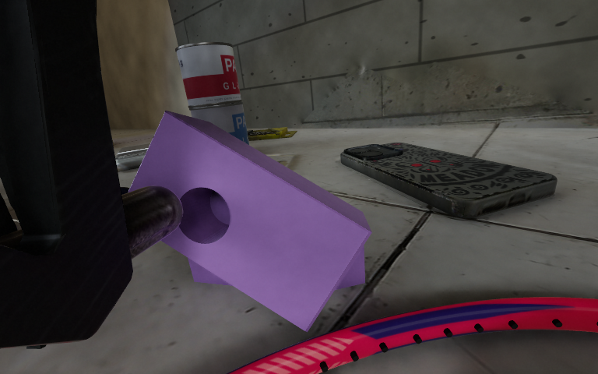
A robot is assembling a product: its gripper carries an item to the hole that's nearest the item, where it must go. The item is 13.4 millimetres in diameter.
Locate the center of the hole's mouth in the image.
(202, 215)
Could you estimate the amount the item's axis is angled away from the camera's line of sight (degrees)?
38 degrees
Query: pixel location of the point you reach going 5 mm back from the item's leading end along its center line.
(152, 213)
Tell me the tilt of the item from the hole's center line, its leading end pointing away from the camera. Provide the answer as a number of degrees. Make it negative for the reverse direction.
-3
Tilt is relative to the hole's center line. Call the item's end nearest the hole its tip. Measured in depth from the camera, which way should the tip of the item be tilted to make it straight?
Away from the camera
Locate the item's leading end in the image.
(164, 207)
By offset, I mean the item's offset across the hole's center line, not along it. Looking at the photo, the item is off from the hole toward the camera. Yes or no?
No
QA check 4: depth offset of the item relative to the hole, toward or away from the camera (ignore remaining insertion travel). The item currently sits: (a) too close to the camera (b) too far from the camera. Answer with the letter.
b
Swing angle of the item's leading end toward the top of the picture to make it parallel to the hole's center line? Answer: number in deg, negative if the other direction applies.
-7
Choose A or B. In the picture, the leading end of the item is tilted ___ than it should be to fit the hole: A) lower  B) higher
B
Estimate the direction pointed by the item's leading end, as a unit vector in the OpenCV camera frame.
[0.14, -0.23, 0.96]
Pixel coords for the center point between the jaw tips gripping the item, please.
(39, 298)
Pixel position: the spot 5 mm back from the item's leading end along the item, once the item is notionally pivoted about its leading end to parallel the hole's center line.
(152, 210)
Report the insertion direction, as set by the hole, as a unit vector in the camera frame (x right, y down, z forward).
[0.14, -0.11, 0.98]
